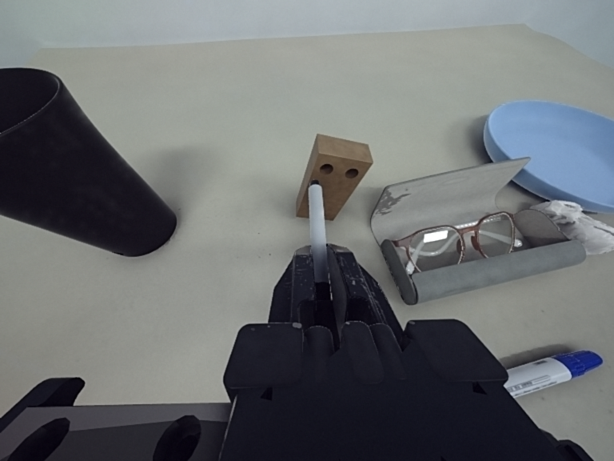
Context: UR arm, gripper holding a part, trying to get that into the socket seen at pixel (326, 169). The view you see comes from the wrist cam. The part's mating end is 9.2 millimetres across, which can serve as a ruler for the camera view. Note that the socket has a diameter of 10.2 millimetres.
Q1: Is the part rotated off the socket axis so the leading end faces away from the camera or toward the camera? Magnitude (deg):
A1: 0°
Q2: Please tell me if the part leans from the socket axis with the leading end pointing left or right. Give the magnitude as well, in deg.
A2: Right, 1°
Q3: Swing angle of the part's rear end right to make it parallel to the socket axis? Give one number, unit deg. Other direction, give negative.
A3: 1
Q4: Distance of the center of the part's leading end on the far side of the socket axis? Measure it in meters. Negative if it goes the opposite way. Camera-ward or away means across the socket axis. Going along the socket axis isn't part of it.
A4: 0.0021
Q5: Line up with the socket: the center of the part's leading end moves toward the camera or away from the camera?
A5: Toward
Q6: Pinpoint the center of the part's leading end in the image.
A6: (314, 182)
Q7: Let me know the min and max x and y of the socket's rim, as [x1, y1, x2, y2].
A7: [319, 163, 333, 174]
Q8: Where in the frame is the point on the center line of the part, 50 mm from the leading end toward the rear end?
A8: (318, 246)
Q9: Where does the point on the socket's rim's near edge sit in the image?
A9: (326, 163)
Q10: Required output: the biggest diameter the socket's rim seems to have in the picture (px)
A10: 14 px
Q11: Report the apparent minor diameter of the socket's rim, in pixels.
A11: 10 px
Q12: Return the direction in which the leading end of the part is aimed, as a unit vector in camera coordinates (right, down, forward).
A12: [-0.03, -0.88, 0.48]
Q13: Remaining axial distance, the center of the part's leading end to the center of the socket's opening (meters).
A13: 0.0097 m
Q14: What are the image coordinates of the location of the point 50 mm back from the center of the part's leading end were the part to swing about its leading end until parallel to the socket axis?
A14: (319, 245)
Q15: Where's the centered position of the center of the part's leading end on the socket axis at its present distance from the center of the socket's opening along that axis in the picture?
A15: (327, 179)
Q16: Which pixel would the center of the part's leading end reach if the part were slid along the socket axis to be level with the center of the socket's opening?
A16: (314, 173)
